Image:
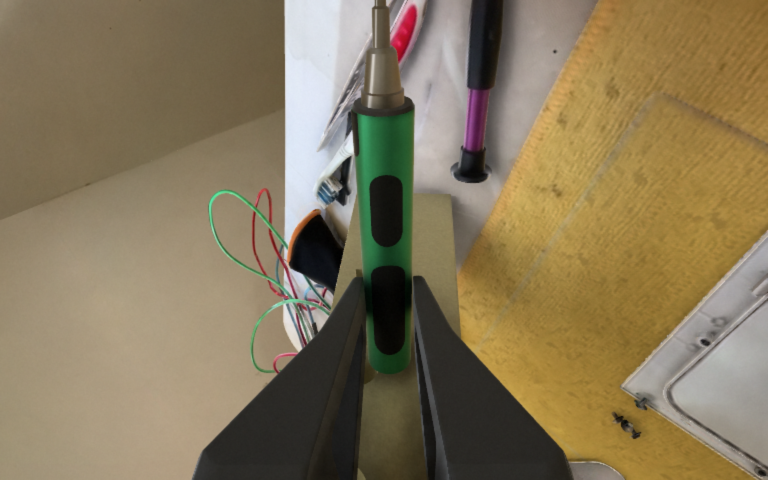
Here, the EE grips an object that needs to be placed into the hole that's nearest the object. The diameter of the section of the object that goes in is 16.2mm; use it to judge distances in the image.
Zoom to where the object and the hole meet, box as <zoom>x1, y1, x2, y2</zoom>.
<zoom>290, 250, 490, 450</zoom>
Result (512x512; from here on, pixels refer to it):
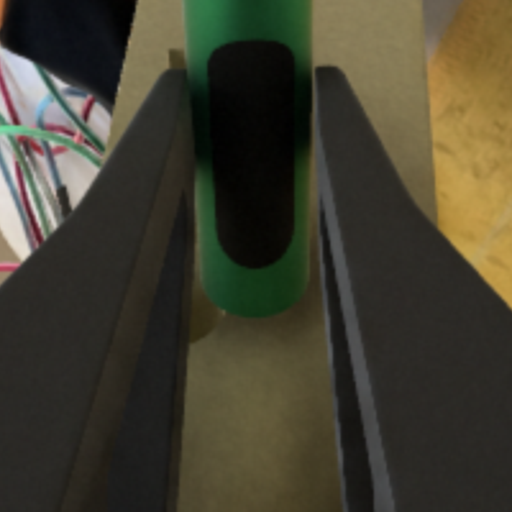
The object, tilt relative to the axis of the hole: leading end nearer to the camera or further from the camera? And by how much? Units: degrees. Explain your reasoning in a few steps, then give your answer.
Leading end at (254, 276)
30 mm back along its center line: (251, 124)
If it were straight, that would be at (251, 139)
The difference has a component of 15.8 px further from the camera
At about 5.75 px/mm, that's 15.8 / 5.75 = 2.7 mm
Its tail end leans asin(2.7 / 30) = 5° that way, so its leading end points nearer to the camera
=> 5 deg nearer
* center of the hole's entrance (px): (168, 292)
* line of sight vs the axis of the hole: 35 deg
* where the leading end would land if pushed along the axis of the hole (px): (255, 288)
